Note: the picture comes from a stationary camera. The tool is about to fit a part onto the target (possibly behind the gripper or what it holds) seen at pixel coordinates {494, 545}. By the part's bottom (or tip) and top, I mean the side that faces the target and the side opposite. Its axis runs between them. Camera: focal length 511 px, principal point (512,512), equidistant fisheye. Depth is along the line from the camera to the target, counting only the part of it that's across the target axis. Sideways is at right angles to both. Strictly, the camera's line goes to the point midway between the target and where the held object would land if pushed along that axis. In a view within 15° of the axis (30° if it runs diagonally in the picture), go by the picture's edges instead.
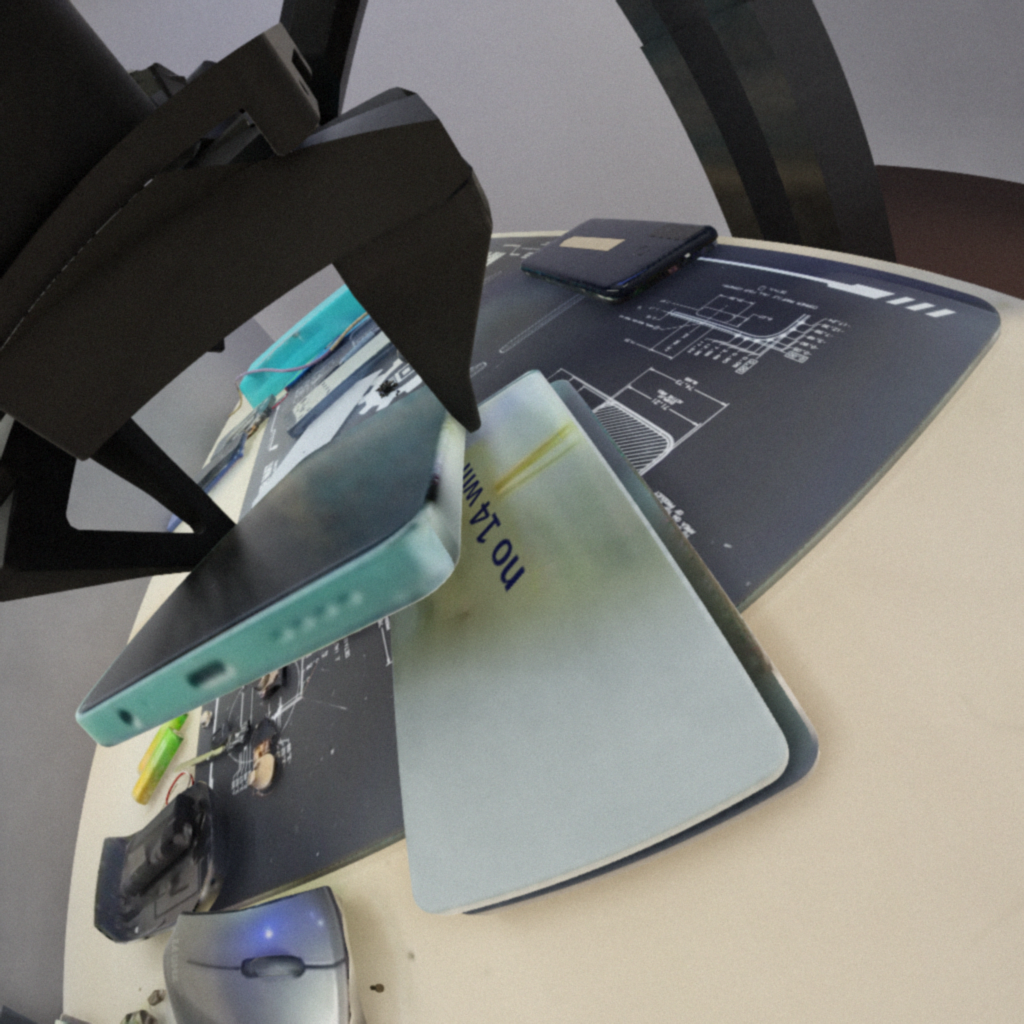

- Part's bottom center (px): (343,496)
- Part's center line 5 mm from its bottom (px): (334,481)
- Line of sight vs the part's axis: 80°
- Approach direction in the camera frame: [0.51, 0.64, 0.57]
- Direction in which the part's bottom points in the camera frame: [0.45, 0.81, 0.37]
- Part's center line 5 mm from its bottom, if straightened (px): (332,484)
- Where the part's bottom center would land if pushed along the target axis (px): (406,556)
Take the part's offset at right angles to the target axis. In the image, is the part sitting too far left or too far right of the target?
Left
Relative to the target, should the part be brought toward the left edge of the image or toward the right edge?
It should be brought toward the right edge.
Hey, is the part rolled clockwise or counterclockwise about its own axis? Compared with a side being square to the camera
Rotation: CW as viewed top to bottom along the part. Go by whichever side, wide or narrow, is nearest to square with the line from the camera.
Clockwise
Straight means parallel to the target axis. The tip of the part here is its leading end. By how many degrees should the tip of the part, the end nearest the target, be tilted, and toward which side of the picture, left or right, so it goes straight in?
11° to the right
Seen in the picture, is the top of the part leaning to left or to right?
right
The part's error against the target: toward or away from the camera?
Away
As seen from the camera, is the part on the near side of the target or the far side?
far
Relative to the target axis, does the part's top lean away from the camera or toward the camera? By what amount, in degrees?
Away, 11°
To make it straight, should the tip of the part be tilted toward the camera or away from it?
The tip should be tilted 11° away from the camera.
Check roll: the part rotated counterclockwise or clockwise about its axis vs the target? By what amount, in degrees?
0°
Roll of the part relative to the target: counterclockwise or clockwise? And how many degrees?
0°
